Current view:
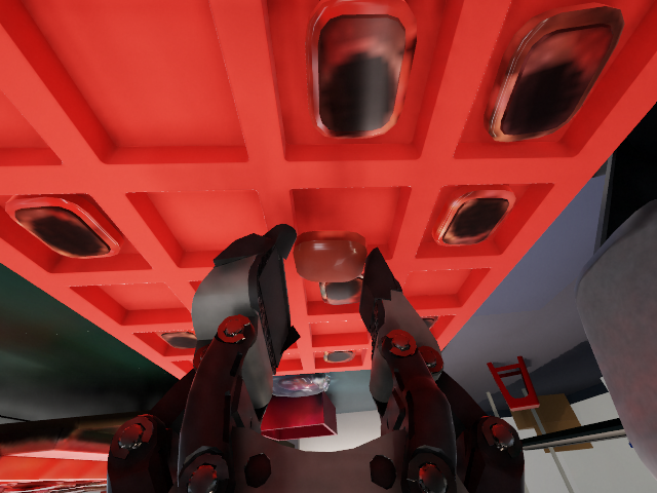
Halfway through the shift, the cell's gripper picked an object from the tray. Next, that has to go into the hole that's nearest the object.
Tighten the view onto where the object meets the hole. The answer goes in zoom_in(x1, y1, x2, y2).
zoom_in(220, 70, 480, 330)
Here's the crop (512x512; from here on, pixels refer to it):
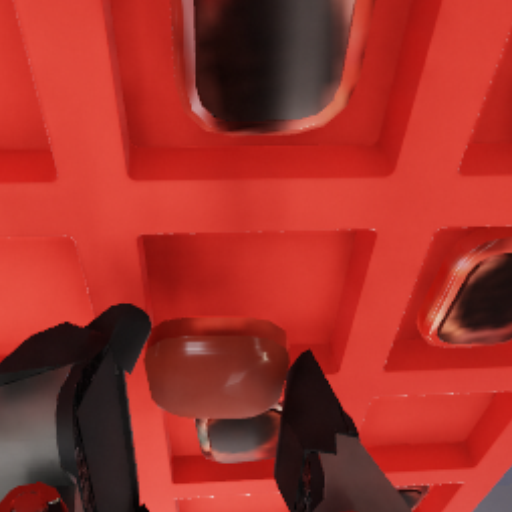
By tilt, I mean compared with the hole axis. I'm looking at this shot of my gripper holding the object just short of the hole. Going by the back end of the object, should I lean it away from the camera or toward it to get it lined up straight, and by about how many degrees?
Toward the camera, 8.1°
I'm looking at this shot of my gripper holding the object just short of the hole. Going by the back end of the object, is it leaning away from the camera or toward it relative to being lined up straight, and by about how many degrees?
Away from the camera, 8.1°
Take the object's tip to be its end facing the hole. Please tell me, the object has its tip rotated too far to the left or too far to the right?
Too far to the right.
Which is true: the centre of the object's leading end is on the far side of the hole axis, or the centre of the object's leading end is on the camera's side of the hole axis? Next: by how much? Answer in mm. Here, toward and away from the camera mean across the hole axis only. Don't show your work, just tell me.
3.9 mm to the far side
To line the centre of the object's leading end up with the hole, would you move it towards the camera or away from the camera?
Towards
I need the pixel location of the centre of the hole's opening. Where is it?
(253, 316)
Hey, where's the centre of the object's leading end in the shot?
(216, 355)
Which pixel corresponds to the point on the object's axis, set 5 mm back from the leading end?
(216, 373)
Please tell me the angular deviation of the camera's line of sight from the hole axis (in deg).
48.0
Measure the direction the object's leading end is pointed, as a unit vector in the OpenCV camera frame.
[0.00, -0.86, 0.51]
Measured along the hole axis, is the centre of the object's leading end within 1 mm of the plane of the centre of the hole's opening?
No
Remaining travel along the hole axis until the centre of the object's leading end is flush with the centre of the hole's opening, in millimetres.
7.6 mm
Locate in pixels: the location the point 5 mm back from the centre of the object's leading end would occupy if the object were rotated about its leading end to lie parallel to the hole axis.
(217, 371)
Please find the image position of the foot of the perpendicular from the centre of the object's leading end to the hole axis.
(257, 339)
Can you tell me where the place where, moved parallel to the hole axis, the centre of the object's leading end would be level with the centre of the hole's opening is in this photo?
(213, 331)
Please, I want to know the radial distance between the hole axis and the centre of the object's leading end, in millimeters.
11.0
